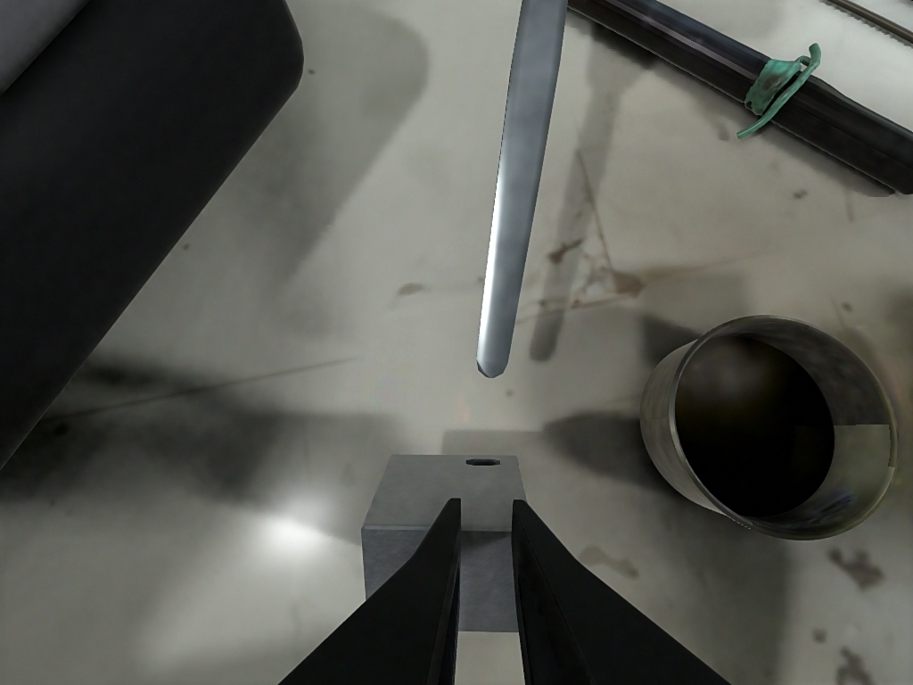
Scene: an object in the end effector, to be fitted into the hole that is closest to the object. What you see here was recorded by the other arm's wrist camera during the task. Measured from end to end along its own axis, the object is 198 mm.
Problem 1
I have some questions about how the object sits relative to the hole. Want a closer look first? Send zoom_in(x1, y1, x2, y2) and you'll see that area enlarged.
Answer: zoom_in(370, 210, 660, 500)
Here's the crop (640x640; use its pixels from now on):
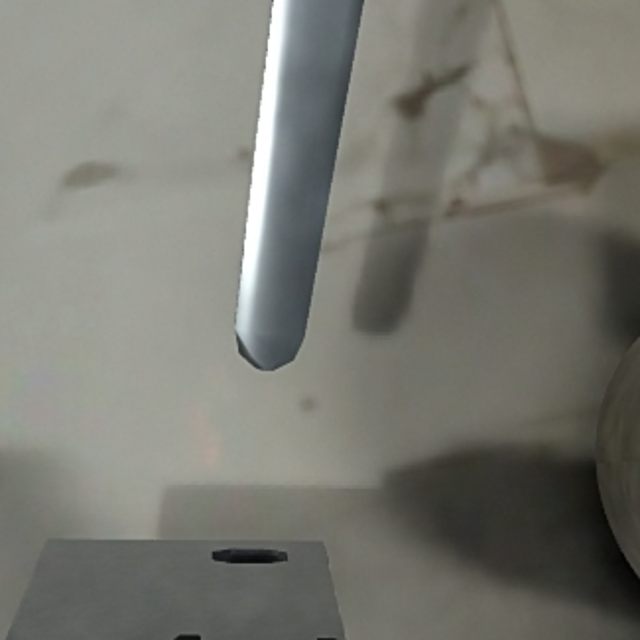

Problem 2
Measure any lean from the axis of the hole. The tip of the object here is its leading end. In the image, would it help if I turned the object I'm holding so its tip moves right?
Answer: Yes

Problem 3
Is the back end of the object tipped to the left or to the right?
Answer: right

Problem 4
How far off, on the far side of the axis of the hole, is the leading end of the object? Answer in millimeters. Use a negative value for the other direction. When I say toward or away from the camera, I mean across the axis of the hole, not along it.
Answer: 1.4

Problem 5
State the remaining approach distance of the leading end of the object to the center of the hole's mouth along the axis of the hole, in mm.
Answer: 32.6 mm

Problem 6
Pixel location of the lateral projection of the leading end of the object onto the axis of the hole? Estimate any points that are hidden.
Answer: (250, 370)

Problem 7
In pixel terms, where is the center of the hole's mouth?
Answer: (249, 556)

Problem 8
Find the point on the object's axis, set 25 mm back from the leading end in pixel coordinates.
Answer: (286, 213)

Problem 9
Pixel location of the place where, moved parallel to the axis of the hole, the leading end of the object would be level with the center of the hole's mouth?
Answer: (262, 552)

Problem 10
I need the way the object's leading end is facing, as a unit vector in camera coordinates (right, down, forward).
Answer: [-0.13, 0.98, 0.13]

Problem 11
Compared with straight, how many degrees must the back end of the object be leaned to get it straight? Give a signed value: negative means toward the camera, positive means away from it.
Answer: -6°

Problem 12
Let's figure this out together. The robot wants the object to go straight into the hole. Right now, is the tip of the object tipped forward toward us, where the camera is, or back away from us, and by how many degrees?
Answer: Forward toward us, 6 degrees.

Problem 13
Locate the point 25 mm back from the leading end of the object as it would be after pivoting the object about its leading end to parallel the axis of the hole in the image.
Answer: (265, 213)

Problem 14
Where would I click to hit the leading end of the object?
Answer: (264, 367)
